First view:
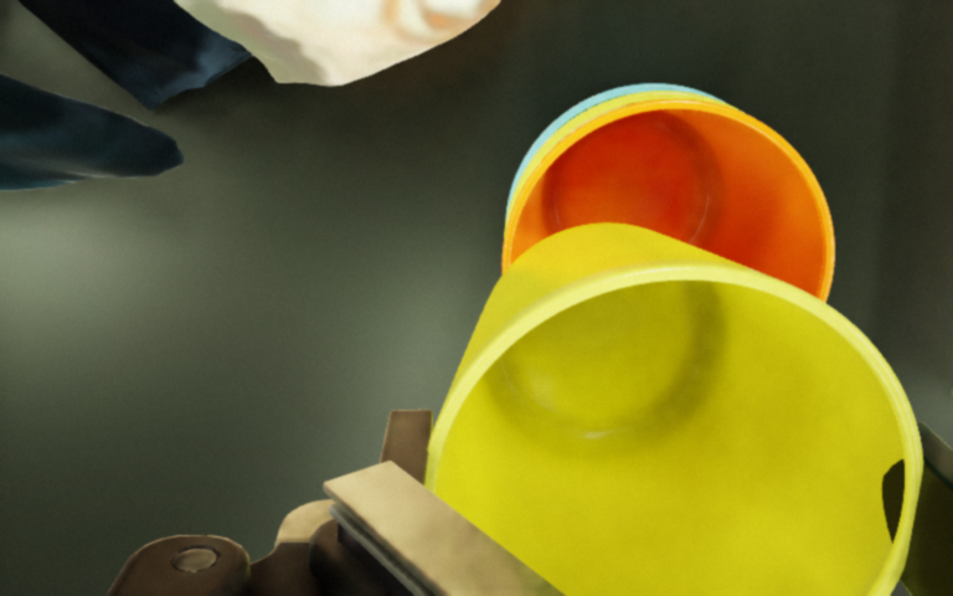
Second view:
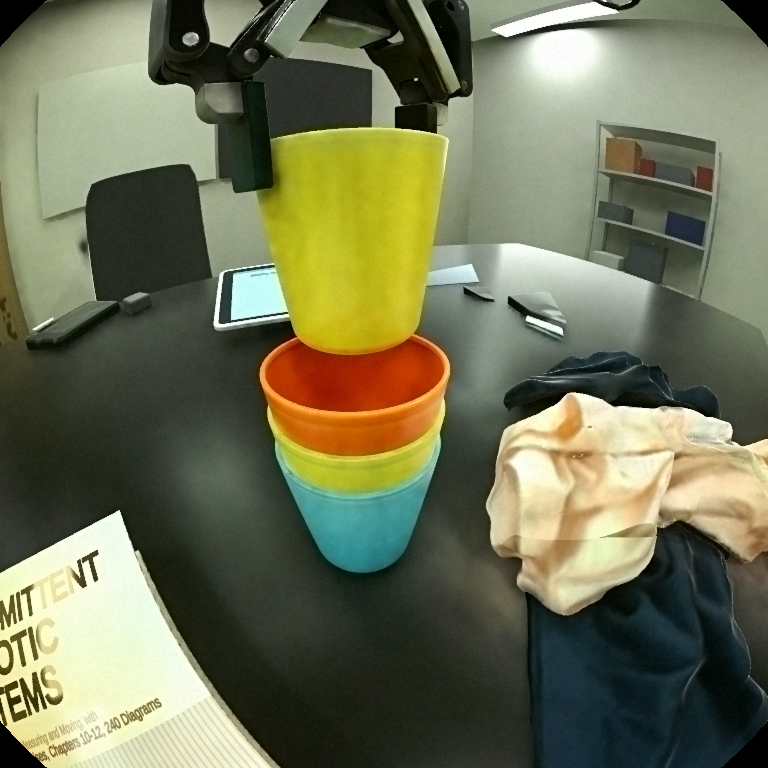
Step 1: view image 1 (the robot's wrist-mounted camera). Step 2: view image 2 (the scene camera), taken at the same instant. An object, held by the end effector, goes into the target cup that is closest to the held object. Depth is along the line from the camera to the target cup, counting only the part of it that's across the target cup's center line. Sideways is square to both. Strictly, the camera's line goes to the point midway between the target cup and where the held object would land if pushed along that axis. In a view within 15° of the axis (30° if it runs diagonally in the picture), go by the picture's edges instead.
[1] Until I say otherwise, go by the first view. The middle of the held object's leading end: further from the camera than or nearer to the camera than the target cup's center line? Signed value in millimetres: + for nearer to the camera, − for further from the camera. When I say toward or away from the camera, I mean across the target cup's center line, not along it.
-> -9.7
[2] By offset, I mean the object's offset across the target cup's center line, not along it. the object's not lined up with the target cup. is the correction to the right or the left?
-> to the right
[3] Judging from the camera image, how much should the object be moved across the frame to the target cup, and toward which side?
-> 20.2 mm toward the right
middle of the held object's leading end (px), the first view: x=599, y=336
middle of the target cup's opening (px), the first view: x=666, y=266
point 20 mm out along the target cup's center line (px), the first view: x=679, y=291
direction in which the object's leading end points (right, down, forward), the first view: [-0.01, -0.28, 0.96]
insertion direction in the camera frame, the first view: [0.05, -0.30, 0.95]
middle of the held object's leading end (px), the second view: x=356, y=330
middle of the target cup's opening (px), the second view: x=354, y=359
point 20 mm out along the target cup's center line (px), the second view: x=353, y=313
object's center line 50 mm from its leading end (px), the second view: x=350, y=221
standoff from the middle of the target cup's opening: 4.2 mm
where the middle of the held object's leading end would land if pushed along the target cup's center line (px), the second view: x=356, y=338
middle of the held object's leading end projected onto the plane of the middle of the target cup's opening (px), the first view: x=598, y=330
